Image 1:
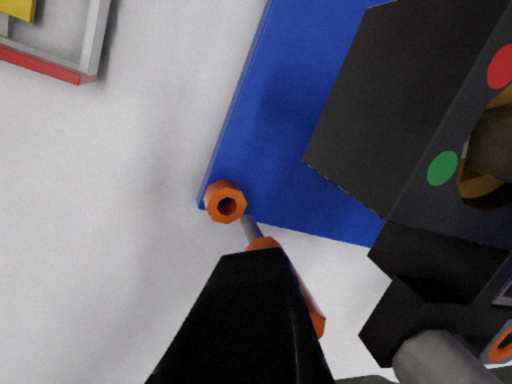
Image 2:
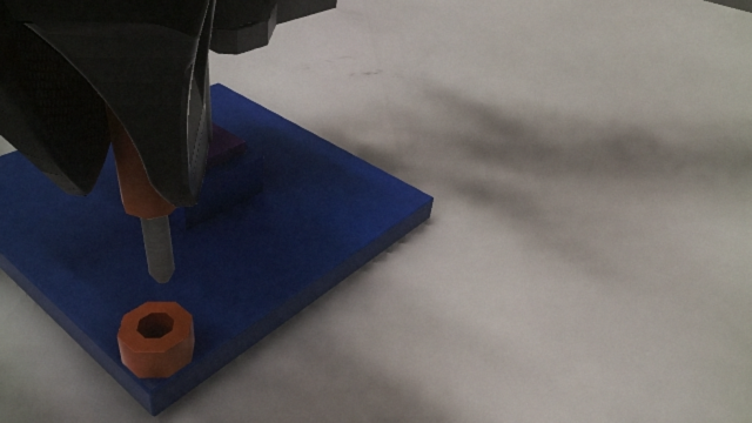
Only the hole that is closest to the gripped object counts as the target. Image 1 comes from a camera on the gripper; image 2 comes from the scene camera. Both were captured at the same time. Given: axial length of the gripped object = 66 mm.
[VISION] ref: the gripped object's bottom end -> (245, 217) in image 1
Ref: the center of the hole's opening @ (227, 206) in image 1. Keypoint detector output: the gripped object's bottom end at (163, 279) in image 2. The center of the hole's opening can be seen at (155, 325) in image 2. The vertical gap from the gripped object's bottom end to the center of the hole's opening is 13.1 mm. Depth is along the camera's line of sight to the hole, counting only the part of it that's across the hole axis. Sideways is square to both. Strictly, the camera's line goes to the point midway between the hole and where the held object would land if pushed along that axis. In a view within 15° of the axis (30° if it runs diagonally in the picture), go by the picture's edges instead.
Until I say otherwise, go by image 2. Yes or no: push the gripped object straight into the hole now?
No. Shift the gripped object 3.7 mm to the left and 4.8 mm toward the viewer. Then push it straight in.
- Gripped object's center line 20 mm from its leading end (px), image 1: (256, 240)
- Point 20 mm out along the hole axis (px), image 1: (235, 226)
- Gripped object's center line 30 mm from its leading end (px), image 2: (151, 196)
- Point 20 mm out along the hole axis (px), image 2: (148, 275)
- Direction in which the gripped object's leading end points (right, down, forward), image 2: [-0.10, 0.79, 0.60]
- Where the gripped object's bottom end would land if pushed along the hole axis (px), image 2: (167, 311)
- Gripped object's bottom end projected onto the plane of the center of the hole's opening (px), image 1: (238, 205)
